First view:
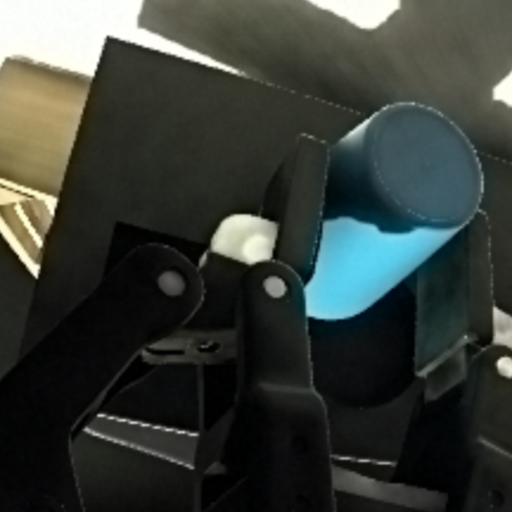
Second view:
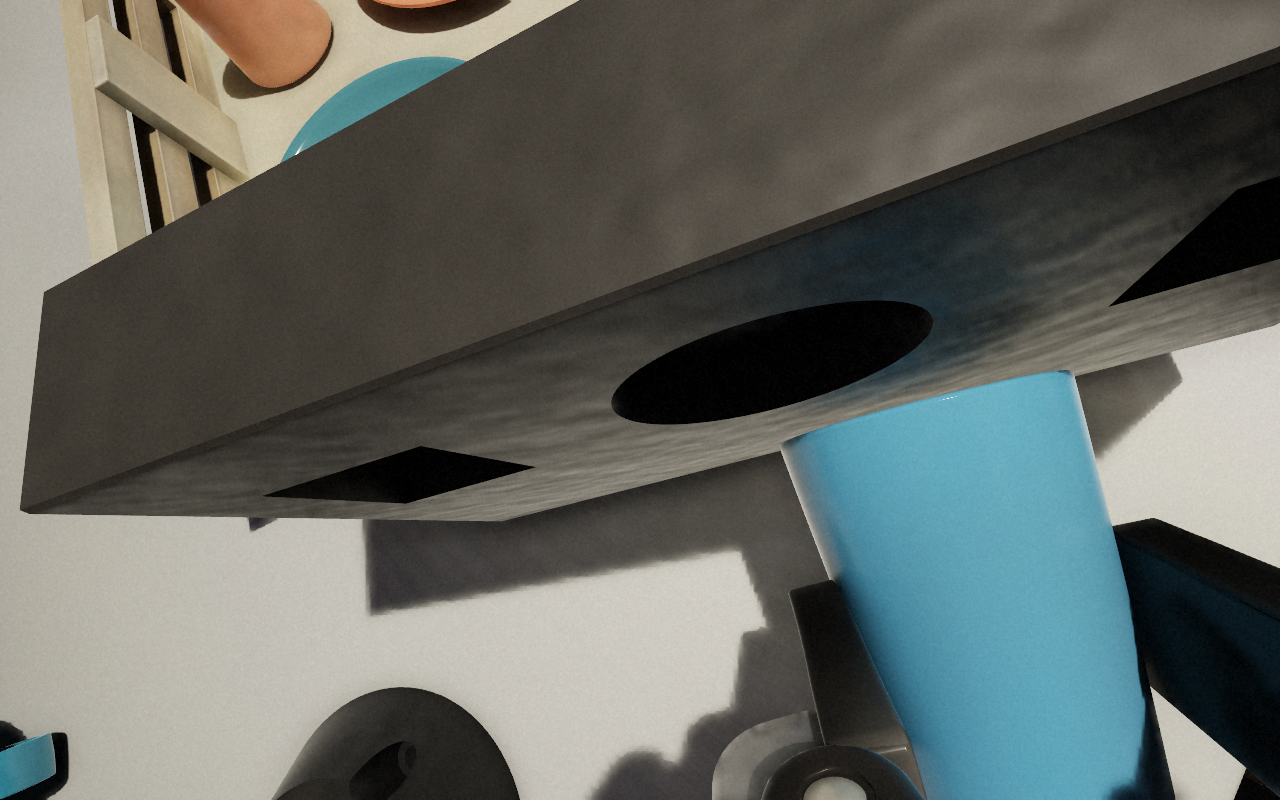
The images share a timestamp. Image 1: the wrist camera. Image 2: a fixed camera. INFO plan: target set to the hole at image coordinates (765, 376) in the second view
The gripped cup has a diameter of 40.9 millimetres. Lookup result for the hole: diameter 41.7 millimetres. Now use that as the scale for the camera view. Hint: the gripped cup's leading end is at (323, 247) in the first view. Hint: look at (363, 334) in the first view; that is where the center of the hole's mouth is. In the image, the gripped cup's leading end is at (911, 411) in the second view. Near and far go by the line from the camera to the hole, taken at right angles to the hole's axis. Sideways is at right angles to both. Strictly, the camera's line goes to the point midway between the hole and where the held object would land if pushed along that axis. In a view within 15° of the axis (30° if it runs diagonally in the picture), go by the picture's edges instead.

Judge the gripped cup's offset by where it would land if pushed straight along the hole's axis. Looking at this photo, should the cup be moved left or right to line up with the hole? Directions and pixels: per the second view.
It should be moved left.
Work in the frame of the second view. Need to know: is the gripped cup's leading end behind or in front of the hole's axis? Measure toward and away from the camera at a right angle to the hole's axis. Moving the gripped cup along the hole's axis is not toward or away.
behind
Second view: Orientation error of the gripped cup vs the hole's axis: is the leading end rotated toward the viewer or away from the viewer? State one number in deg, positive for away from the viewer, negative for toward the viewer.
-6
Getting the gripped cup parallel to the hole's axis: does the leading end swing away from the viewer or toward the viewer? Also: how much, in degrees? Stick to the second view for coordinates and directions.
away, 6°
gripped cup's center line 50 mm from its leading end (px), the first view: (418, 170)
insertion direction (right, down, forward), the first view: [-0.31, 0.33, 0.89]
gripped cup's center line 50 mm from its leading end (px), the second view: (1024, 763)
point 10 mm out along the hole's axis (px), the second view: (785, 448)
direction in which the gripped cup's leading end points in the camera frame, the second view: [-0.22, -0.96, 0.19]
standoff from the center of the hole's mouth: 0.63 cm
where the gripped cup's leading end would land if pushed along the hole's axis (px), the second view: (898, 373)
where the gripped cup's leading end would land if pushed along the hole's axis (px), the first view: (315, 252)
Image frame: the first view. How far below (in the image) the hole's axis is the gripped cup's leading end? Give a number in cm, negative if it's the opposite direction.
-2.66
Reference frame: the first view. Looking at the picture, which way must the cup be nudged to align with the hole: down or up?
Down
